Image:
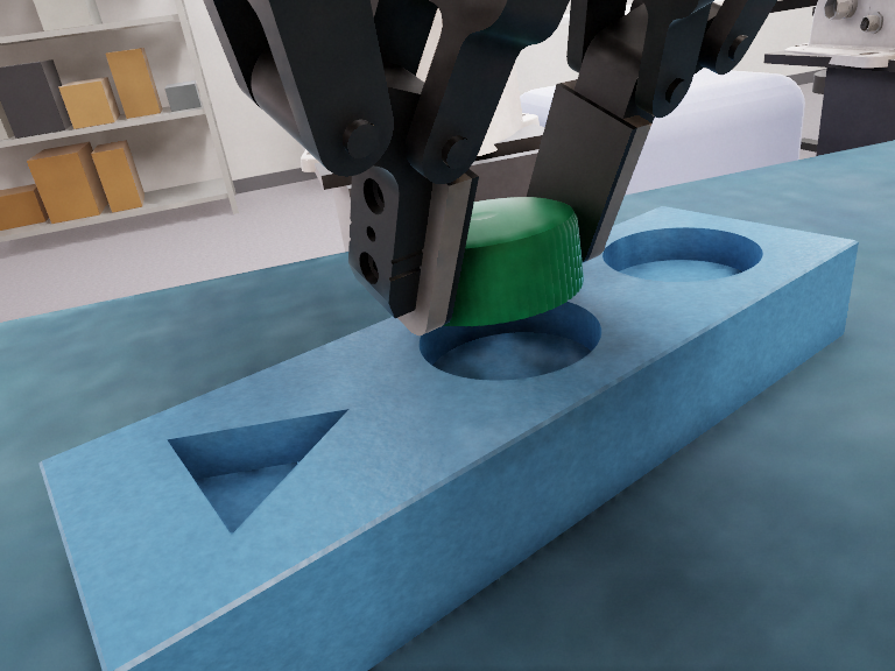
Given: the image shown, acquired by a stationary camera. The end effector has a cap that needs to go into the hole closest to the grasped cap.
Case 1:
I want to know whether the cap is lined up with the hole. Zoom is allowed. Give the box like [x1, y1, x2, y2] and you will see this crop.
[250, 40, 670, 460]
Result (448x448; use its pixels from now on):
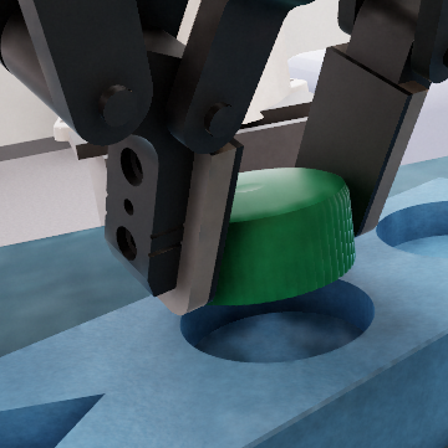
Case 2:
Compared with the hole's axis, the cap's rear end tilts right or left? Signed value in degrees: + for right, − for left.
-2
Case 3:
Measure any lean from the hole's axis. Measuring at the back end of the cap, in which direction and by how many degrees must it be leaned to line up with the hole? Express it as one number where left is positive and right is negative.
-2°
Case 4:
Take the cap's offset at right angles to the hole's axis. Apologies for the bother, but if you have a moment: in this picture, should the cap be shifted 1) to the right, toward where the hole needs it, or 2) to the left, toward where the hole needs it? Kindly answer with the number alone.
1
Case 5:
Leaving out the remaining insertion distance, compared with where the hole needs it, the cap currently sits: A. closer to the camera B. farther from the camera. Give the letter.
B
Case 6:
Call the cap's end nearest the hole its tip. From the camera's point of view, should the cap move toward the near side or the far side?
Toward the near side.
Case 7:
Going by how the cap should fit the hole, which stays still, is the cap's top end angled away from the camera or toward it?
The top end is angled 4 degrees away from the camera.
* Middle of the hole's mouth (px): (275, 312)
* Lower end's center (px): (258, 267)
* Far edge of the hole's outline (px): (271, 274)
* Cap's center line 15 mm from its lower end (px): (248, 200)
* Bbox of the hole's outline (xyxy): [180, 273, 374, 362]
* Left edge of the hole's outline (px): (180, 322)
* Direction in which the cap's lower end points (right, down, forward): [0.16, 0.91, 0.39]
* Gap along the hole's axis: 10 mm
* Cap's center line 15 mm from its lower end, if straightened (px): (251, 201)
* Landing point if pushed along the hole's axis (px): (262, 307)
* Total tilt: 4°
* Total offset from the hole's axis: 4 mm
